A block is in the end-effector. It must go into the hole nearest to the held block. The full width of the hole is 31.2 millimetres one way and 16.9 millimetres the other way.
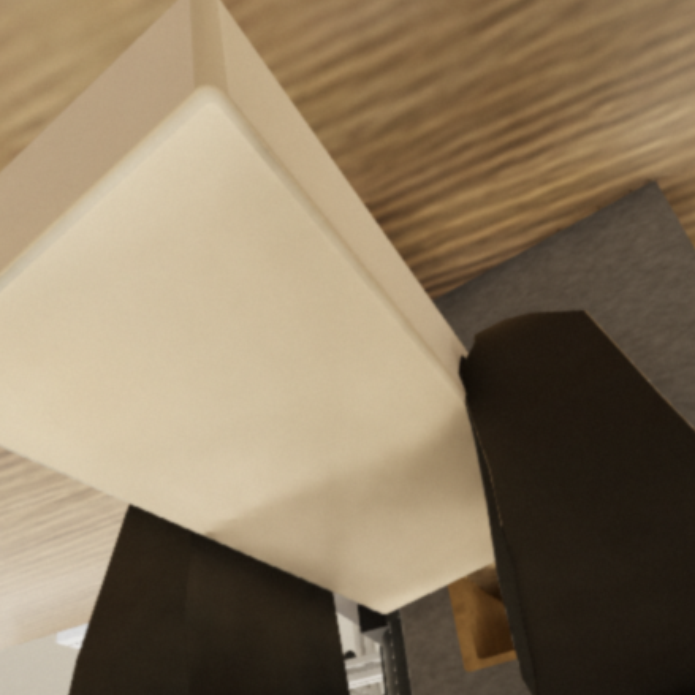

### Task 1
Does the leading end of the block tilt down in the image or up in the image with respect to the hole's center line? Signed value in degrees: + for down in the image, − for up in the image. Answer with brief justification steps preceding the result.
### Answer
Leading end at [458, 530]
50 mm back along its center line: [174, 300]
If it were straight, that would be at [171, 303]
The difference has a component of 1.8 px up in the image
At about 10.7 px/mm, that's 1.8 / 10.7 = 0.2 mm
Its tail end leans asin(0.2 / 50) = 0° that way
=> 0

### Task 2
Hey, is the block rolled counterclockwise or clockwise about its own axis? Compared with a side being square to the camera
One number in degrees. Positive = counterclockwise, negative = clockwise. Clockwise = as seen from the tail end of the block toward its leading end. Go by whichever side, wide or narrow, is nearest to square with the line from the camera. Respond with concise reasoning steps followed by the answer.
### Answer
Across its leading end, its midline runs from [374, 574] to [550, 482]
Square to the camera, that would run from [394, 609] to [523, 451]
So it's rolled about 27° clockwise
=> -27

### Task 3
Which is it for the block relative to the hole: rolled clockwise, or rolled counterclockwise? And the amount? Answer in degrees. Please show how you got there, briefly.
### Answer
Across its leading end, its midline runs from [374, 574] to [550, 482]
Matched to the hole, that would run from [372, 563] to [555, 494]
So it's rolled about 8° counterclockwise
=> Counterclockwise, 8 degrees

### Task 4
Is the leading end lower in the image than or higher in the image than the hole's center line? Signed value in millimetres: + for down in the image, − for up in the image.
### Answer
-1.4

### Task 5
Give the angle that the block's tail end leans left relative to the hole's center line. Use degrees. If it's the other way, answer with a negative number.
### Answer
0

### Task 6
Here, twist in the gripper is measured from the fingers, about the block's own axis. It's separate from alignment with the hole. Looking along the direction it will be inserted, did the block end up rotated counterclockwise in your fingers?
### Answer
Yes

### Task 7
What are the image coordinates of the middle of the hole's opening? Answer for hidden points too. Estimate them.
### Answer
[548, 590]

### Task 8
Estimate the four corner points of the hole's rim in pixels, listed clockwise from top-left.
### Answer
[459, 573], [621, 517], [655, 610], [477, 661]

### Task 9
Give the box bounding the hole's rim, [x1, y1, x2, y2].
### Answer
[459, 517, 655, 661]

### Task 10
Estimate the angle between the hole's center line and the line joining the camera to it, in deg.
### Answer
22 degrees

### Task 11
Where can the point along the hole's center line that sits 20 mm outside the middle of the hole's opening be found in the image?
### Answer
[507, 555]

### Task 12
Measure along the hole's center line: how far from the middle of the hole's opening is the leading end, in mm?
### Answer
29.3 mm

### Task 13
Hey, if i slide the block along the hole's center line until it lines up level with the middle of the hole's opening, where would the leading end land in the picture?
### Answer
[527, 585]

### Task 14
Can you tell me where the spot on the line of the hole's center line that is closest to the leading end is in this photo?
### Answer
[483, 535]
